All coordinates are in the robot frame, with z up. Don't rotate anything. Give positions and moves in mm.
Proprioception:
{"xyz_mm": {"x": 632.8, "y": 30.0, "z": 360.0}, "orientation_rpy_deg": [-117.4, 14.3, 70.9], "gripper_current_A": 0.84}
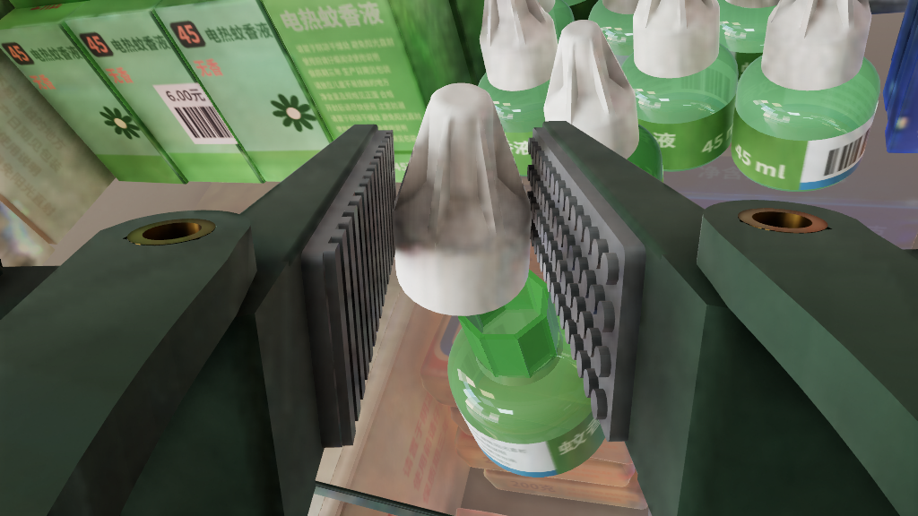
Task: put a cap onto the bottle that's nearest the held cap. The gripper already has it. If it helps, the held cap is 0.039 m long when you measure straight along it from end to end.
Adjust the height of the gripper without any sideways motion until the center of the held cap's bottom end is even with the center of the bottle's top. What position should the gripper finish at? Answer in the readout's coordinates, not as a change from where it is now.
{"x": 632.8, "y": 30.0, "z": 343.2}
